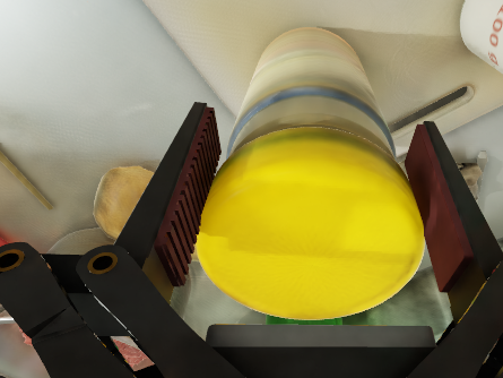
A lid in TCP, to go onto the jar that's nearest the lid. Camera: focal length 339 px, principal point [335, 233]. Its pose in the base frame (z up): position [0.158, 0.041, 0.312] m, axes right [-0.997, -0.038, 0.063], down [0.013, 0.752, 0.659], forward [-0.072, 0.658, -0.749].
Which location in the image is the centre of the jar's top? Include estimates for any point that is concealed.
[313, 204]
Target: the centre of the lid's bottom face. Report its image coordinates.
[313, 218]
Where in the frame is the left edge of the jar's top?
[221, 206]
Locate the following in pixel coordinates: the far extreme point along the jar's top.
[315, 266]
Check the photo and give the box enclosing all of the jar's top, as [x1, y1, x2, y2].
[220, 117, 403, 266]
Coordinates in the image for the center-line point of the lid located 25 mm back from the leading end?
[313, 260]
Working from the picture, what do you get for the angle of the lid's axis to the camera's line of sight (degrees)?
43 deg
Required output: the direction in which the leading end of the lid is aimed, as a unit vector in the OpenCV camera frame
[-0.05, -0.71, 0.70]
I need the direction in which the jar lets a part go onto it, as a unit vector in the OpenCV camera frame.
[-0.06, -0.66, 0.75]
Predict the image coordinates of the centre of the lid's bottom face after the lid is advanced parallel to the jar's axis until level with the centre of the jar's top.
[312, 206]
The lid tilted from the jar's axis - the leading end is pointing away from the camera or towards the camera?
Towards
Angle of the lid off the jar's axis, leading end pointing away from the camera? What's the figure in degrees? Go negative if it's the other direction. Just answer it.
-4
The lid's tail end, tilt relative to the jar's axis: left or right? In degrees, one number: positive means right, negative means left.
-1
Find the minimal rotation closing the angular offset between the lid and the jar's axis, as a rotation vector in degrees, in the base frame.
[4, -1, 0]
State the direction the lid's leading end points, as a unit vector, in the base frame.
[-0.01, -0.07, -1.00]
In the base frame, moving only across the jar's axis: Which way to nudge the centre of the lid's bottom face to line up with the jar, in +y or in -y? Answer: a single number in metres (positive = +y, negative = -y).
-0.0012
